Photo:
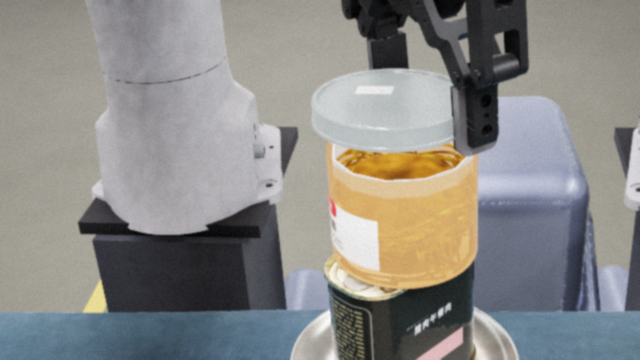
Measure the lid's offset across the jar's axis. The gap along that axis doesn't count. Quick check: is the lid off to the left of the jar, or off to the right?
It's off to the left.

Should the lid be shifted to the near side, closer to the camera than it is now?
No

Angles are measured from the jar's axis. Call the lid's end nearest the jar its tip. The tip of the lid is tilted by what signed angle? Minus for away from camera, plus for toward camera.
+1.6°

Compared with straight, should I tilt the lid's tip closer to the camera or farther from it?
Farther from the camera.

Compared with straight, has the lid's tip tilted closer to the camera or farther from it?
Closer to the camera.
